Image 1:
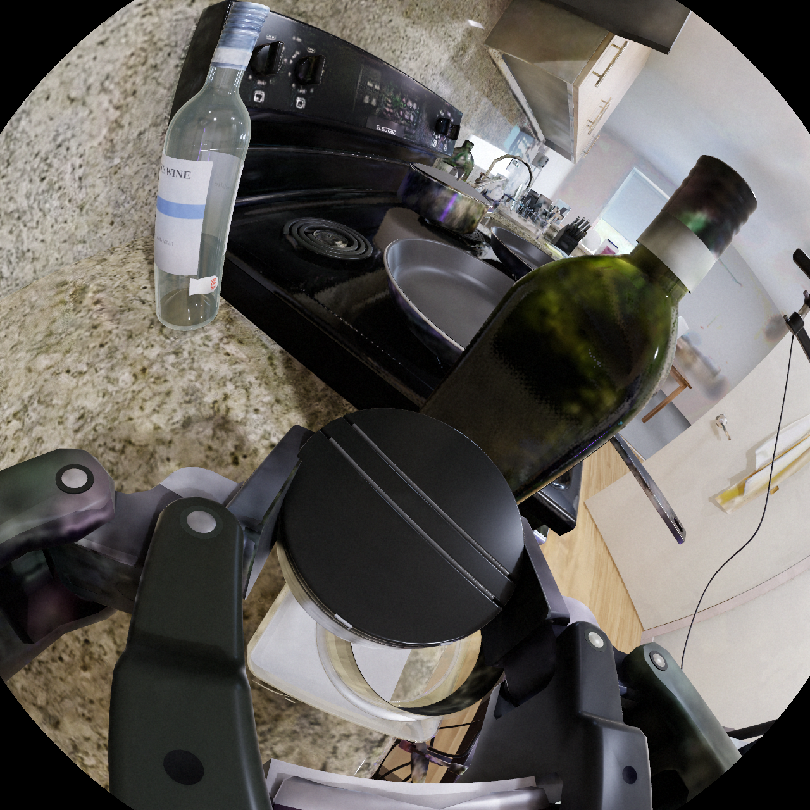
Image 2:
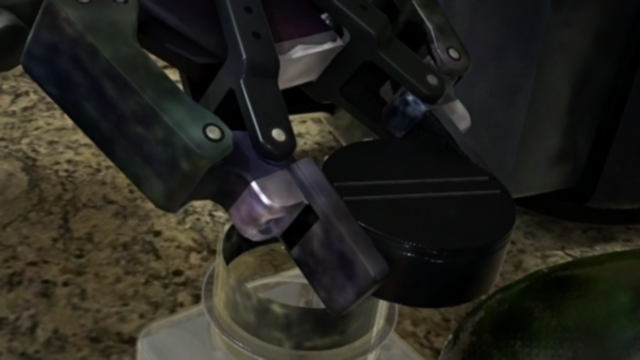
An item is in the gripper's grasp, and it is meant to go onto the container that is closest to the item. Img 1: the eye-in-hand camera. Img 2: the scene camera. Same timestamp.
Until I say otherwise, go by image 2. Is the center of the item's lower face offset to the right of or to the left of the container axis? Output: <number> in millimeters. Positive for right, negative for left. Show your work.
Leading end at [403, 246], container at [307, 250]
Gap along the axis ≈ 2.8 mm
Pushed straight on, it lands at [401, 253]
Its miss has a component of 93.4 px right
Scale that way ≈ 3.5 px/mm
Offset = 93.4 / 3.5 = 26.7 mm
So: 26.7
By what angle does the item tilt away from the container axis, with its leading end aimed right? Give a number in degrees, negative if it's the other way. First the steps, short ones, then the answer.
Leading end at [403, 246]
20 mm back along its center line: [419, 187]
If it were straight, that would be at [416, 188]
The difference has a component of 3.0 px right
At about 3.65 px/mm, that's 3.0 / 3.65 = 0.8 mm
Its back end leans asin(0.8 / 20) = 2° that way, so its leading end points left
So: -2
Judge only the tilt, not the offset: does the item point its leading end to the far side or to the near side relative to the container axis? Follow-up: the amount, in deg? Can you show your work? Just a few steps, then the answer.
If it were straight, the item would be seen about 54° from end-on
It's seen about 56° from end-on
Its back end leans 56 - 54 = 2° to the far side, so its leading end points to the near side
So: Near side, 2 degrees
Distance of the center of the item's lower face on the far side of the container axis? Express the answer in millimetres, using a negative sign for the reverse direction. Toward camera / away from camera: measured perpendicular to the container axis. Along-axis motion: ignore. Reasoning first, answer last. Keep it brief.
Image 2: leading end at [403, 246], container at [307, 250]
Image 1: leading end at [388, 540], container at [441, 628]
Let g be the gap along the axis, d the offset away from image 2's camera, and s the offset to the right in image 2
s ≈ 26.7 mm
In image 2 it looks 5.3 mm out along the axis: 0.79 g + 0.61 d - 0.04 s = 5.3
In image 1 it looks -10.3 mm out along the axis: 0.51 g - 0.83 d - 0.23 s = -10.3
Solving: g = 2.8 mm, d = 6.8 mm
So: 6.8
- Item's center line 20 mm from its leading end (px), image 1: [420, 510]
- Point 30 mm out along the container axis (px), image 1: [521, 613]
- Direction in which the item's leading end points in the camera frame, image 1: [-0.37, 0.63, 0.68]
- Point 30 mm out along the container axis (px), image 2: [320, 162]
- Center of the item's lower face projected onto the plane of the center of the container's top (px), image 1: [384, 543]
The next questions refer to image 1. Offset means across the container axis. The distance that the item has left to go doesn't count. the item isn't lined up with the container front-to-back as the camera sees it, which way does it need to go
back, away from the camera
